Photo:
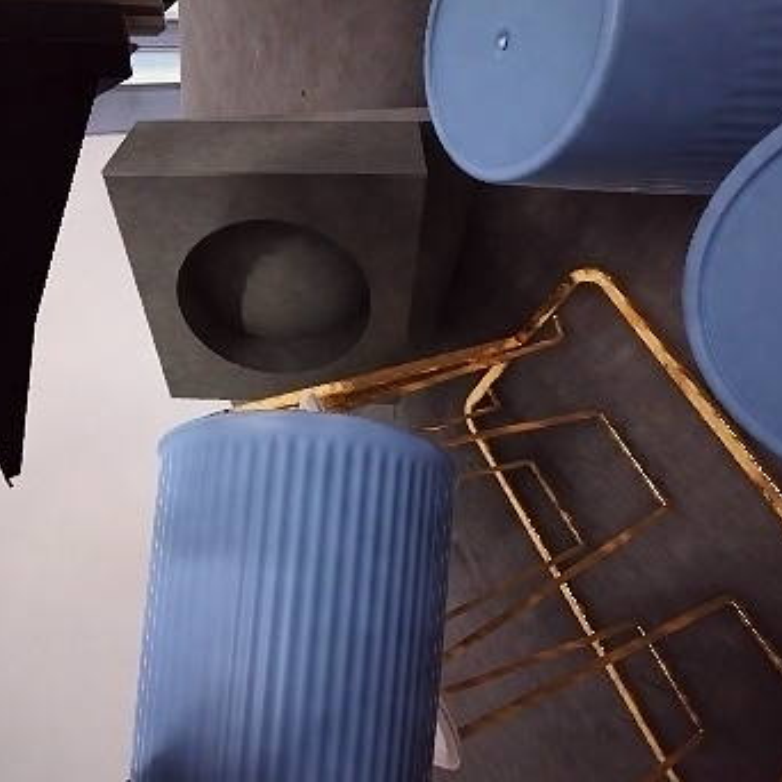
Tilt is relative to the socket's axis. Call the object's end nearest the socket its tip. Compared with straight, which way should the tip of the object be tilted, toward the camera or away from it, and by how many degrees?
Away from the camera, 16°

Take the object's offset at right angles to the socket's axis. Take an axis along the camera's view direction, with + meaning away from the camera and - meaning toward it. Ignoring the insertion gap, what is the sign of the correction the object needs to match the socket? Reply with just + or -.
+

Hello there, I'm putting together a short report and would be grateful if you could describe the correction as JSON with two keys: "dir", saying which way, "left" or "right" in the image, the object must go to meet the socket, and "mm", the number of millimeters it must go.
{"dir": "left", "mm": 19.5}
